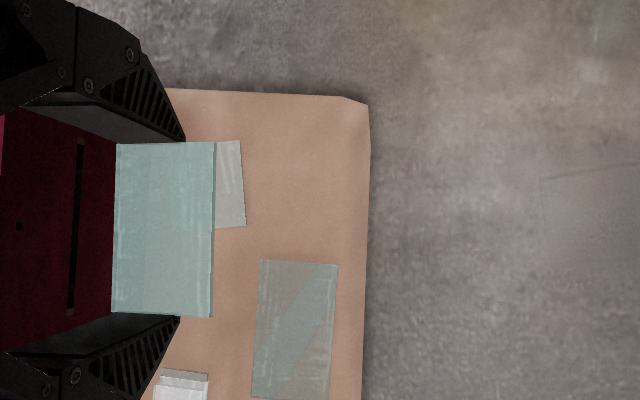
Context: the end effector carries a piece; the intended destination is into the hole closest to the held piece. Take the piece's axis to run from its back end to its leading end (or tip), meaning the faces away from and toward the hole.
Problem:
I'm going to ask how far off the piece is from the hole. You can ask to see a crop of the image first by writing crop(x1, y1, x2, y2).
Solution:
crop(0, 60, 290, 350)
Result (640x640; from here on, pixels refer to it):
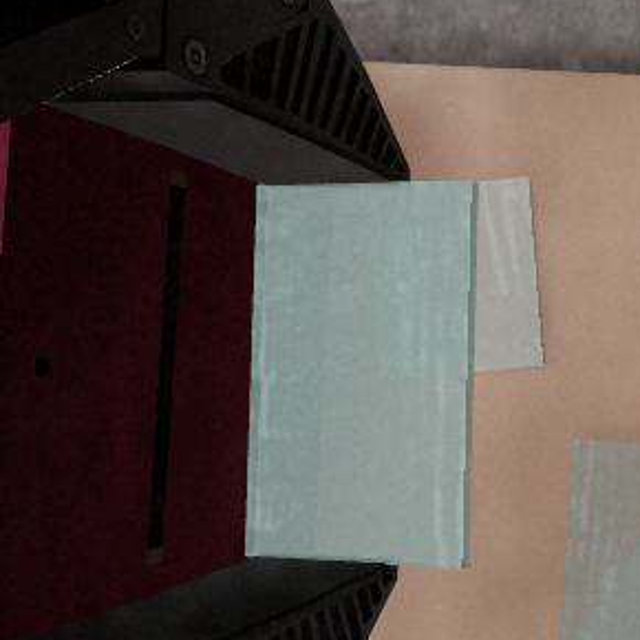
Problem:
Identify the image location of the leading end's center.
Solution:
[256, 368]
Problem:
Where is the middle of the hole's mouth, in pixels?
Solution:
[166, 365]
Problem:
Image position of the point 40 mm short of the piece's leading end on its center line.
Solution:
[448, 372]
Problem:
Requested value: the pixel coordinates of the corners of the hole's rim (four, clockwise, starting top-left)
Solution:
[171, 183], [185, 188], [162, 546], [147, 550]
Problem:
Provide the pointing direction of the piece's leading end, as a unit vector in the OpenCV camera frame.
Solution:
[-0.98, -0.01, 0.19]
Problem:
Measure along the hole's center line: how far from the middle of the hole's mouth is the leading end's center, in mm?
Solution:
22 mm
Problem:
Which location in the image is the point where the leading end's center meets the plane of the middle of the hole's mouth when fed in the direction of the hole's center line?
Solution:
[148, 364]
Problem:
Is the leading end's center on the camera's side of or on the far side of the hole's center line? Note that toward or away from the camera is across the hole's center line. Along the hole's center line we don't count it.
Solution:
Camera's side
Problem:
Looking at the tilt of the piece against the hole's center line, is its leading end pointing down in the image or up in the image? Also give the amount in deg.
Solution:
Down, 1°
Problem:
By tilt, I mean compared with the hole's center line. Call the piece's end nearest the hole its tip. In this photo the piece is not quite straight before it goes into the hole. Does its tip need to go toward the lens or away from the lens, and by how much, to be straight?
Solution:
Toward the lens, 6°
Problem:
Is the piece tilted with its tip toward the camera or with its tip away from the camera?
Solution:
It's tilted 6° with its tip away from the camera.
